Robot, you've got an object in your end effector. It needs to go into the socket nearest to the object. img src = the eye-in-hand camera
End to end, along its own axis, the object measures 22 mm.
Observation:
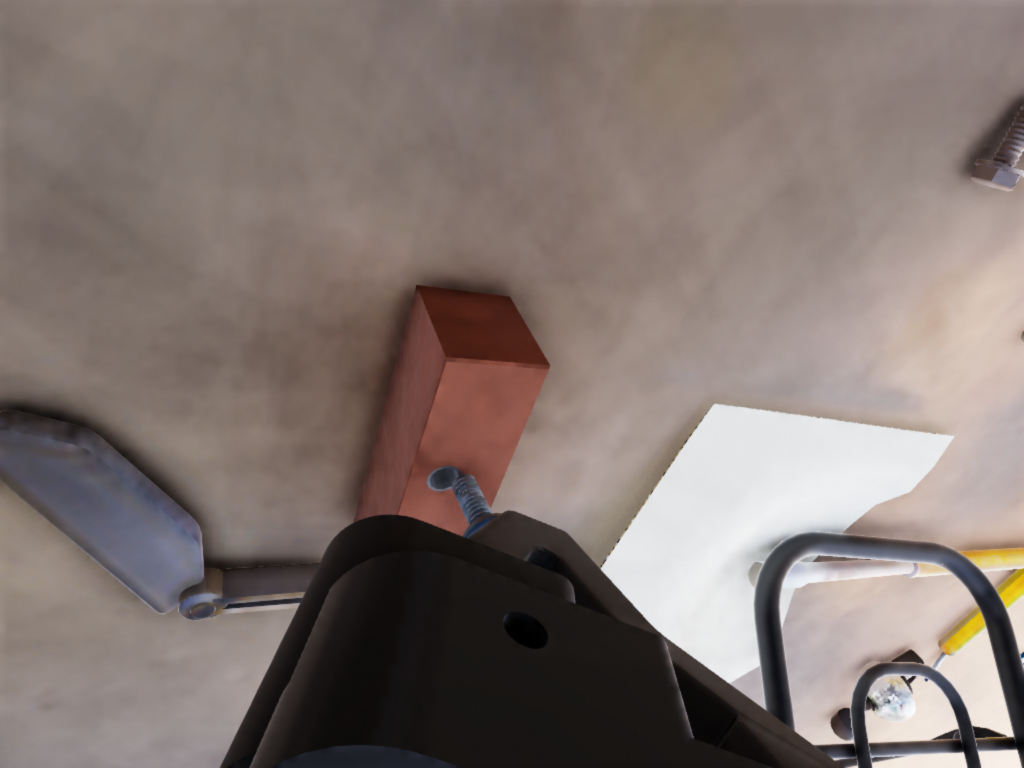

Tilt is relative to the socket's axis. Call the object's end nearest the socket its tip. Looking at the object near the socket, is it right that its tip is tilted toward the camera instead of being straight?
No

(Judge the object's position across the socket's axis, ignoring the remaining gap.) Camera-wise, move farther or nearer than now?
Nearer

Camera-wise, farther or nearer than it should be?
Farther

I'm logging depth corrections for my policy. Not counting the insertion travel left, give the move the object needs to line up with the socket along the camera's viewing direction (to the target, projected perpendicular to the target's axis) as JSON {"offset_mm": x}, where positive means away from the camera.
{"offset_mm": -2}

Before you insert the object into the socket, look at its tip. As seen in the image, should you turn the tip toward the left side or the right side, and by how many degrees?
The right side, 4 degrees

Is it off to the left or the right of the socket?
right

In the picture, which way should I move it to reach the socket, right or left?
left

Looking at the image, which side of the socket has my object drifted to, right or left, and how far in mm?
Right, 4 mm
